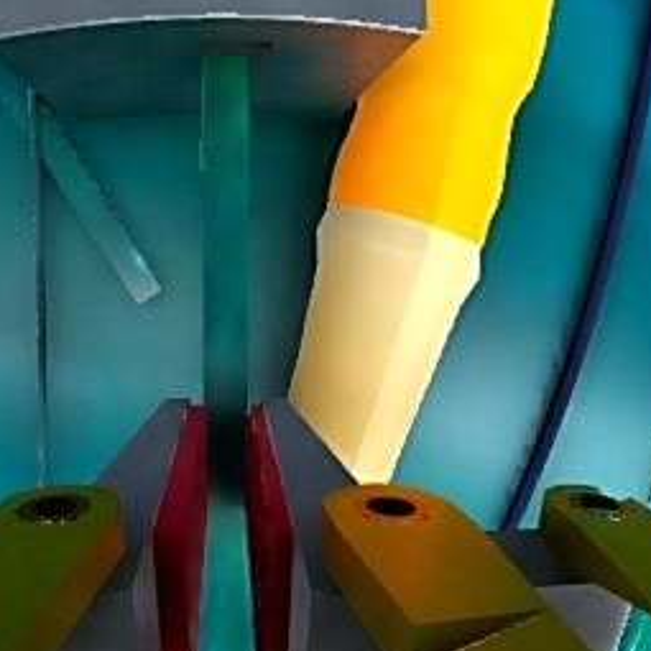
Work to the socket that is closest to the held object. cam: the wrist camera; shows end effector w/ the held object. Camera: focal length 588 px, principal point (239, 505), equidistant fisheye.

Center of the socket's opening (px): (235, 47)
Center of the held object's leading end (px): (224, 56)
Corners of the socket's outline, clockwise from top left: (195, 41), (276, 42), (273, 53), (197, 53)
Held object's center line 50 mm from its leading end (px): (225, 323)
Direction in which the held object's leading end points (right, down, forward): [0.00, -0.93, -0.36]
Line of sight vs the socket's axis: 71 degrees
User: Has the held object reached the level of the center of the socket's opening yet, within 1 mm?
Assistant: Yes
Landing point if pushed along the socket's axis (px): (224, 53)
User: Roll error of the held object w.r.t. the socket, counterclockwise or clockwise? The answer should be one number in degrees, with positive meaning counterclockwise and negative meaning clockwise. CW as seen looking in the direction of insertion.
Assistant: 1
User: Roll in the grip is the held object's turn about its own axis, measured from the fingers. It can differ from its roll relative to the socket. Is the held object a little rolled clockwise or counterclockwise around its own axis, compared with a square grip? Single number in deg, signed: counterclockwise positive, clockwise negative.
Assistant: 1
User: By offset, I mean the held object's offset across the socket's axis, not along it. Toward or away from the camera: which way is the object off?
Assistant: Away from the camera
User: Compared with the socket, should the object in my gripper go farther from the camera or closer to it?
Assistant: It should go closer to the camera.
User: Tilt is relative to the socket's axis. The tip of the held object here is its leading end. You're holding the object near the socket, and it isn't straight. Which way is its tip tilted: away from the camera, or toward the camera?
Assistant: away
